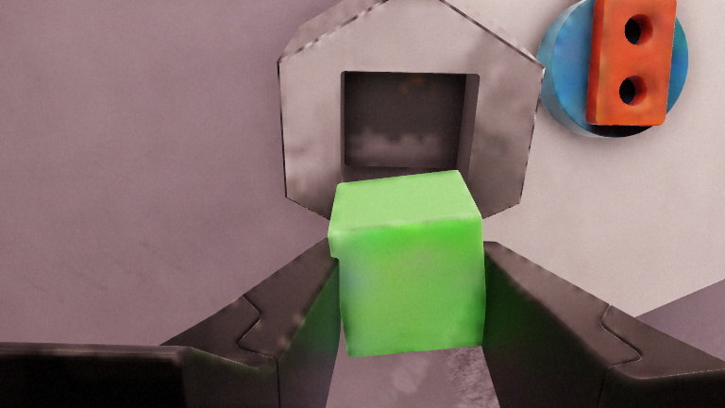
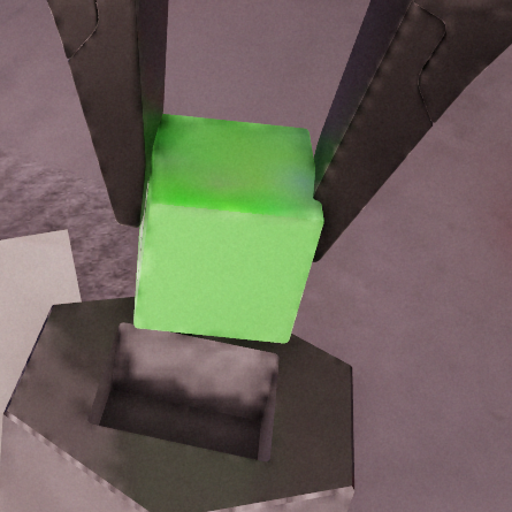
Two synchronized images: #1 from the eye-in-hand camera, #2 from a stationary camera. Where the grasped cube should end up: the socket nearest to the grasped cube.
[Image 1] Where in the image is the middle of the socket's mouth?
[406, 137]
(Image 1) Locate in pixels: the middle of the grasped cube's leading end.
[403, 231]
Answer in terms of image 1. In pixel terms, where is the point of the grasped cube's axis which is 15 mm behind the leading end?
[407, 261]
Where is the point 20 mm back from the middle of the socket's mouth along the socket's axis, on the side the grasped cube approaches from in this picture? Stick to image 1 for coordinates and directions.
[411, 176]
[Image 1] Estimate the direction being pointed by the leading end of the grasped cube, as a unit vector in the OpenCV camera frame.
[0.02, -0.36, 0.93]
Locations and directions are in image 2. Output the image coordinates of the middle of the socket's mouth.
[188, 386]
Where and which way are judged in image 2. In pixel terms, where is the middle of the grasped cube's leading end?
[209, 286]
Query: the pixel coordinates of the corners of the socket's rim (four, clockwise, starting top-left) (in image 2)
[120, 321], [279, 354], [270, 462], [86, 422]
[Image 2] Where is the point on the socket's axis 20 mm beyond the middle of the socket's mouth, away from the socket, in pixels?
[208, 289]
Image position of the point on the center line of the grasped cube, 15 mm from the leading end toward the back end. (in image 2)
[223, 221]
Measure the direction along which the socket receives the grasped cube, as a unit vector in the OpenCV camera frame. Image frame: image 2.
[-0.10, 0.81, 0.58]
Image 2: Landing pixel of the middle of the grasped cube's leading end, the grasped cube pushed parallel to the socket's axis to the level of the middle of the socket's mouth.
[202, 323]
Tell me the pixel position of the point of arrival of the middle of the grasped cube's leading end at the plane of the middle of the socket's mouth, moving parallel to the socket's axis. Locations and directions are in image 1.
[401, 213]
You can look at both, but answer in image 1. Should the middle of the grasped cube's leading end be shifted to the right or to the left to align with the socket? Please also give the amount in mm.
2.9 mm right
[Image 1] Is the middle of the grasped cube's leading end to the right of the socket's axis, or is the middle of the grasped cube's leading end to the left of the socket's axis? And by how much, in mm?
2.9 mm left
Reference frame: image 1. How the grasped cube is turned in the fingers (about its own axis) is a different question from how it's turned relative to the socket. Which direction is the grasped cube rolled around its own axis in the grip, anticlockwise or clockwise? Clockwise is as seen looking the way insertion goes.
Anticlockwise
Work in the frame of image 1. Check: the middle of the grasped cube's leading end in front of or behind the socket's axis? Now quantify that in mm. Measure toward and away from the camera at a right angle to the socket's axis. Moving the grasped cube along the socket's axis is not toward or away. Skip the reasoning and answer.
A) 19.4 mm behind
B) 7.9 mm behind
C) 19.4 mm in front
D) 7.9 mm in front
A
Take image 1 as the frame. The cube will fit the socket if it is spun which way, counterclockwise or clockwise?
clockwise
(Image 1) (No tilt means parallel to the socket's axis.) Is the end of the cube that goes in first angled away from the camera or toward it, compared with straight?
away
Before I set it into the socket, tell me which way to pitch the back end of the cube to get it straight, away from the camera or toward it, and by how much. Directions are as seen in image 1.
Away from the camera by 8°
